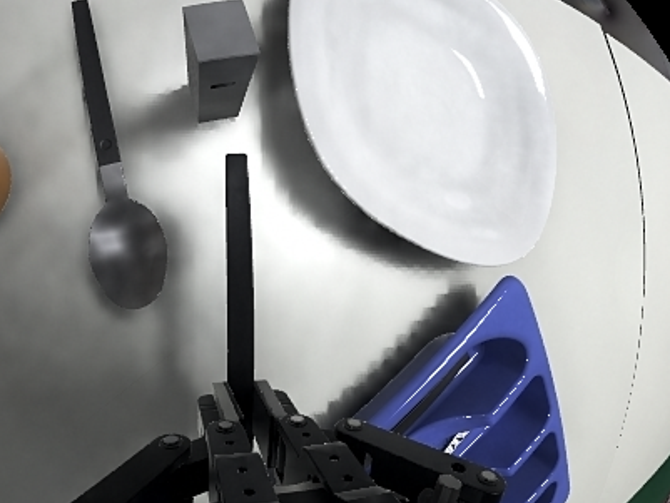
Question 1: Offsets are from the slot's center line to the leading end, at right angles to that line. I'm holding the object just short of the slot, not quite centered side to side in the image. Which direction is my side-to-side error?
Leftward.

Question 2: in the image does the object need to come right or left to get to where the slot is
right

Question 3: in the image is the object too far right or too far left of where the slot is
too far left

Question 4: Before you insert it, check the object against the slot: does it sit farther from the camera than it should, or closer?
Closer

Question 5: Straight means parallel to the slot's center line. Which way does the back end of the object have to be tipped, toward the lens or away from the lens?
Away from the lens

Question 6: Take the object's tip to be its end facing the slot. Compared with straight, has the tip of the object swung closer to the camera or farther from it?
farther

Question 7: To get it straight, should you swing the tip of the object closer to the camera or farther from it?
closer

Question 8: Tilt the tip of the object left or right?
Left

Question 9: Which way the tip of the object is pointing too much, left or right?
It points too much to the right.
